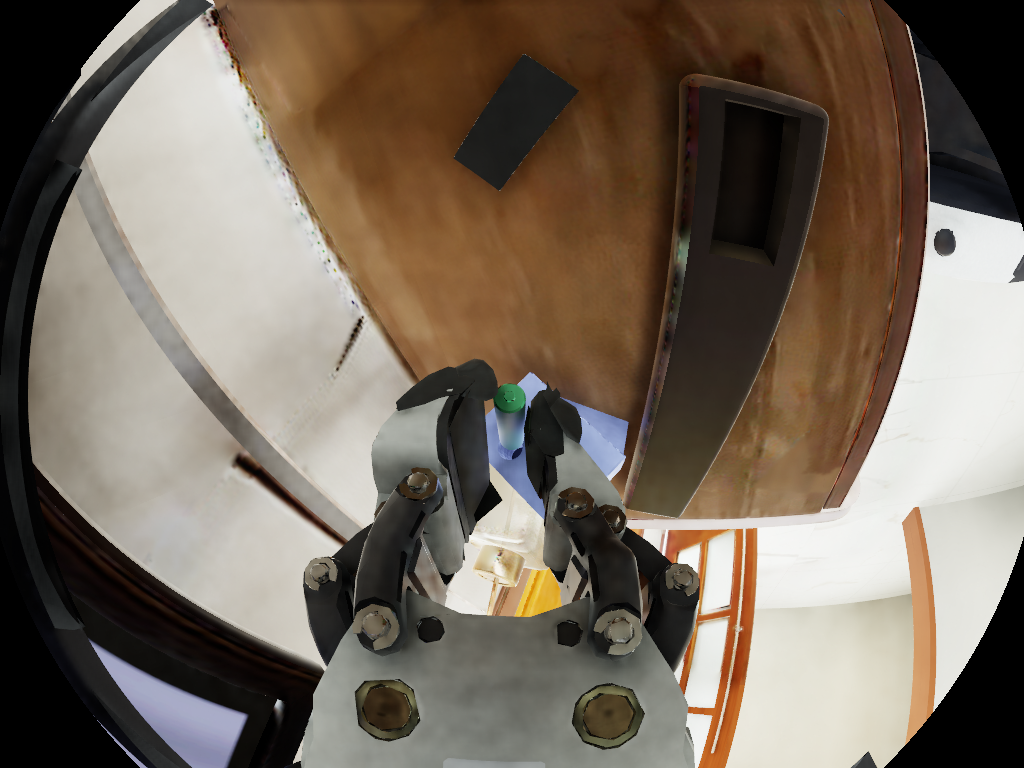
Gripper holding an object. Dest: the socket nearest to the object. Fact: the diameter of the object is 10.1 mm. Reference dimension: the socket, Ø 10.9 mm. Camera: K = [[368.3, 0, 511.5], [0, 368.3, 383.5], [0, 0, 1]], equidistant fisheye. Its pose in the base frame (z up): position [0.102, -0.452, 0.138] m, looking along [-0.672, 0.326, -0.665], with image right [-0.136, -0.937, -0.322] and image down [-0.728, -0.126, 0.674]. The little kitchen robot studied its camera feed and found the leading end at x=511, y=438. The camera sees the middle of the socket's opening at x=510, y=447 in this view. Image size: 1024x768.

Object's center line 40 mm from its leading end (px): x=509, y=402
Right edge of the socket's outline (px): x=522, y=446
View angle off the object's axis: 17°
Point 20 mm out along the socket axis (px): x=497, y=436
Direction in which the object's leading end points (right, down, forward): [0.02, 0.43, 0.90]
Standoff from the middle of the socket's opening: 3 mm
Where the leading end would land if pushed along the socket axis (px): x=513, y=440
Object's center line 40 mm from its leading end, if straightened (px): x=483, y=410
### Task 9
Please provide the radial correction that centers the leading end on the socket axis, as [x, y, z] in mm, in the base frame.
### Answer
[-1.4, 0.6, 2.9]
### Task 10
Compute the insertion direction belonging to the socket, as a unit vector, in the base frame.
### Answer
[-0.90, 0.04, -0.43]
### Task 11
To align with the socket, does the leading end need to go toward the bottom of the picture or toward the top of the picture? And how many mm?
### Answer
Down, 3 mm
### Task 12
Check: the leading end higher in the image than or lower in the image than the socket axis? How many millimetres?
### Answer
Higher, 3 mm
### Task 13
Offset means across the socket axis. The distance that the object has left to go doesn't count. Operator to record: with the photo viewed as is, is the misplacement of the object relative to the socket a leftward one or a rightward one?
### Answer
Rightward
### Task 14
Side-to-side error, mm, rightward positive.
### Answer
1 mm
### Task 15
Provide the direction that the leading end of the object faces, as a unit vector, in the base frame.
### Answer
[-0.92, 0.23, -0.32]
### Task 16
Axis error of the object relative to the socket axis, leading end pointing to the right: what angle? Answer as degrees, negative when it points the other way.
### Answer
-12
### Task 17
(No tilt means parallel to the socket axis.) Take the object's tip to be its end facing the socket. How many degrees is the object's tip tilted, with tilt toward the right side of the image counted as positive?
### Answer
-12°
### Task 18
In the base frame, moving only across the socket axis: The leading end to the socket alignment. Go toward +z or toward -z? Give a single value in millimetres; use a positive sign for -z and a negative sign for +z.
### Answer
-3
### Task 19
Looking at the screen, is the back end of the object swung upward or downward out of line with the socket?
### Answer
upward
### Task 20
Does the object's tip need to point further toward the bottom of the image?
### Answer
No
